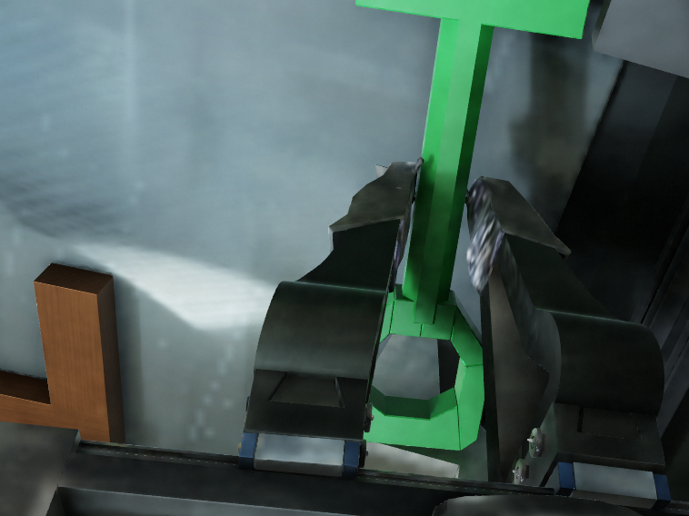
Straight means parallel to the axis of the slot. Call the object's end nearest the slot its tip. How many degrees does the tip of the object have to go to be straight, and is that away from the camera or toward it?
13°, away from the camera

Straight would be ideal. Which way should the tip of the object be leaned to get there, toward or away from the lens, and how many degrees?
Away from the lens, 13°

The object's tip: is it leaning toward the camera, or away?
toward

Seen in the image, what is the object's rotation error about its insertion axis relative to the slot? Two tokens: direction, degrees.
anticlockwise 9

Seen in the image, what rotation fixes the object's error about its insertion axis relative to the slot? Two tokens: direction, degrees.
clockwise 9

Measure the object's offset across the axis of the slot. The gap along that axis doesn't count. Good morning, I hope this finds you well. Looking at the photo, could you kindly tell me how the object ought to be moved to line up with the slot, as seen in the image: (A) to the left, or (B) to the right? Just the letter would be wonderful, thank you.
A

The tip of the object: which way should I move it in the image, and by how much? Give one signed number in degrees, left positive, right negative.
7°

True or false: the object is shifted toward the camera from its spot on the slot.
False
